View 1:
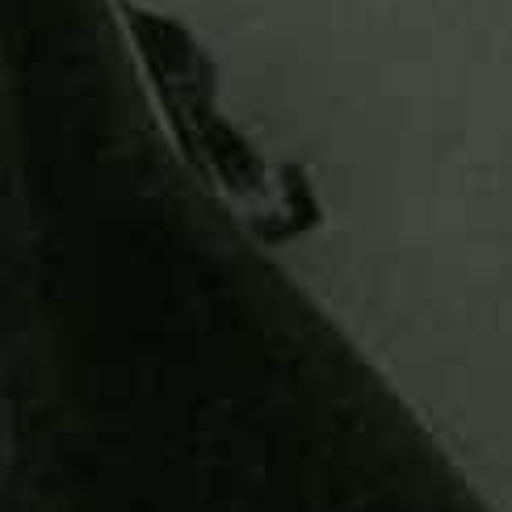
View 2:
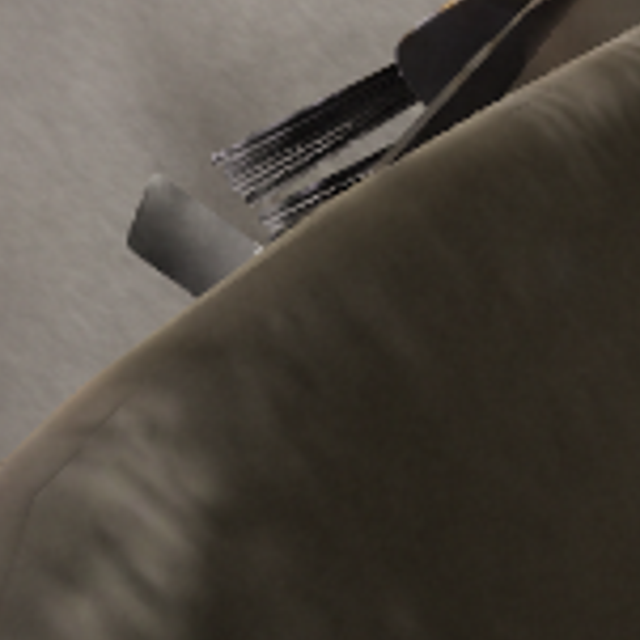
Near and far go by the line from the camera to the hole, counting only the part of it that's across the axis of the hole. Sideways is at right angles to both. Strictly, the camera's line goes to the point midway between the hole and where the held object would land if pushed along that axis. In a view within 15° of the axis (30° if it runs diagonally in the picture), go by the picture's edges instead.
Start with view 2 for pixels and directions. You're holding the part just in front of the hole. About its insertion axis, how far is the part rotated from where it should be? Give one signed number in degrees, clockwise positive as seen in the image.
+24°
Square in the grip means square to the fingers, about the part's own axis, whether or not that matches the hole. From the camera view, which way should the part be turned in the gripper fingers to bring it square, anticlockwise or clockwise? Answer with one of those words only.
anticlockwise
